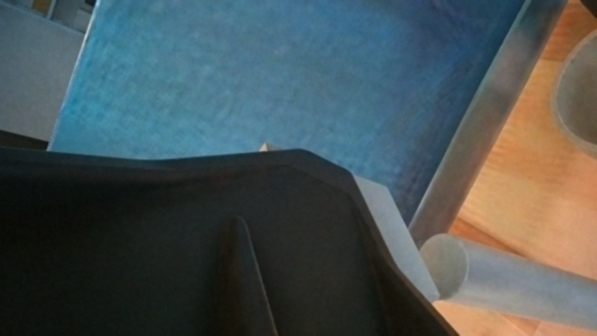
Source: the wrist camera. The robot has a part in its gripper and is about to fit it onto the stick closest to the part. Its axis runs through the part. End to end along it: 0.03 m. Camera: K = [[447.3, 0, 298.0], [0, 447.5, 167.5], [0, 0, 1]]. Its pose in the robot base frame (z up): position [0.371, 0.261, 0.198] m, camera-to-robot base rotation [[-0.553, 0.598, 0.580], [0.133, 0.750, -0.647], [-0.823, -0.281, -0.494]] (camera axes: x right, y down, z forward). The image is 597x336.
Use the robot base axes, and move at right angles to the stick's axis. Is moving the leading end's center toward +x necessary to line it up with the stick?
no
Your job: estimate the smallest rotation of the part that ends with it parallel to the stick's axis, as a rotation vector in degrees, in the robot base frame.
[-1, -1, 0]
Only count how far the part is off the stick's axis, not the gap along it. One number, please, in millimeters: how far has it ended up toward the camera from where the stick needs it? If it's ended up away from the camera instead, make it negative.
-2.4 mm
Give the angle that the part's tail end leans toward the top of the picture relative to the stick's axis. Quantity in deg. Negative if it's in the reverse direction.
1
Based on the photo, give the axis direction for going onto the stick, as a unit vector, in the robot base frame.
[0.00, 0.00, -1.00]
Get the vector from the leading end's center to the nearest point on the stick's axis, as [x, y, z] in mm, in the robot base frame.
[-5.5, -3.4, 0.0]
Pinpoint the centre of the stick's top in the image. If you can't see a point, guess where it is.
(439, 265)
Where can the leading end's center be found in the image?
(367, 277)
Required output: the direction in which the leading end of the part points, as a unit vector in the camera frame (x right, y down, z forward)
[0.83, 0.29, 0.47]
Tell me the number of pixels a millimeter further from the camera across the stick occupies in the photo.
3.6
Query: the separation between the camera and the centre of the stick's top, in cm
10.7 cm
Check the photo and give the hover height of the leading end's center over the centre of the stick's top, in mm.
18.1
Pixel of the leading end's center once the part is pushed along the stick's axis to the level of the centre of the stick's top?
(426, 290)
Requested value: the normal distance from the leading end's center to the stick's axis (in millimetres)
6.4
